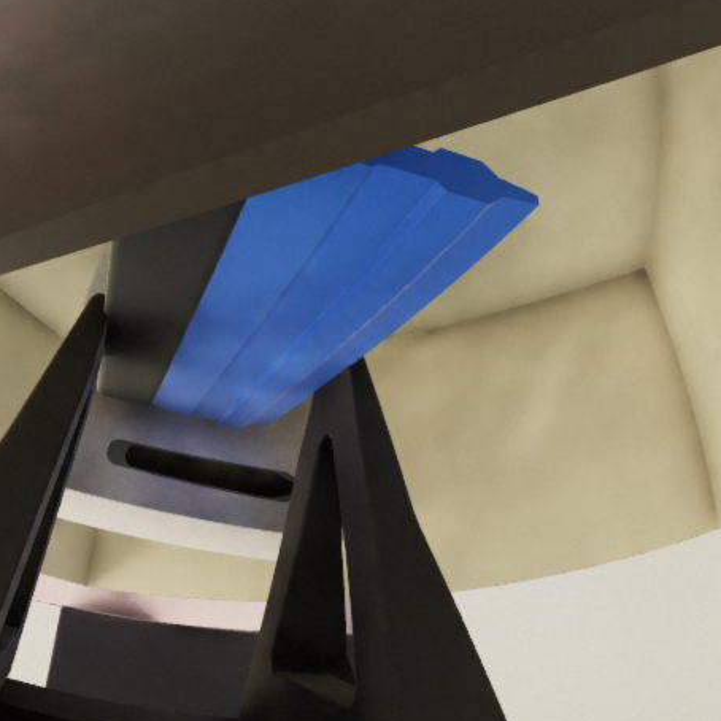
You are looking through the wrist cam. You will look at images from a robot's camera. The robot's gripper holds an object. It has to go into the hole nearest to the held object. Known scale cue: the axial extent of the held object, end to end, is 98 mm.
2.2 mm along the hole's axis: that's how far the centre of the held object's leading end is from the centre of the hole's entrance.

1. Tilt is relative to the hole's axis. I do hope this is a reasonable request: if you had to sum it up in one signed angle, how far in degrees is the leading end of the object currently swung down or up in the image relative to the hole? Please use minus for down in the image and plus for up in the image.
+7°
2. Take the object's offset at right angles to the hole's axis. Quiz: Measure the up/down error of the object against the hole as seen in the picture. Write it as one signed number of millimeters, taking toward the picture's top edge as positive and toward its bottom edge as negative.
+16.3 mm
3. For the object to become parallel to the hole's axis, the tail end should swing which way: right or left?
Right
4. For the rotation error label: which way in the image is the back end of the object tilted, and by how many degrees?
Left, 5°
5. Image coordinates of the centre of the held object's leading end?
(183, 405)
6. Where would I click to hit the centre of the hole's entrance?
(216, 474)
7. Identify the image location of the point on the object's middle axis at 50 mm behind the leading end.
(234, 333)
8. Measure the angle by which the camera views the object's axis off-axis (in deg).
16 deg
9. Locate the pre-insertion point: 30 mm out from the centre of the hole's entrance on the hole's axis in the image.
(263, 436)
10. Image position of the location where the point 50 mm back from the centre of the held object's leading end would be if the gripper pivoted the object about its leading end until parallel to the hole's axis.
(257, 300)
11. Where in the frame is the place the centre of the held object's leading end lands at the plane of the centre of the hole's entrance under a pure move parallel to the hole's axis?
(181, 408)
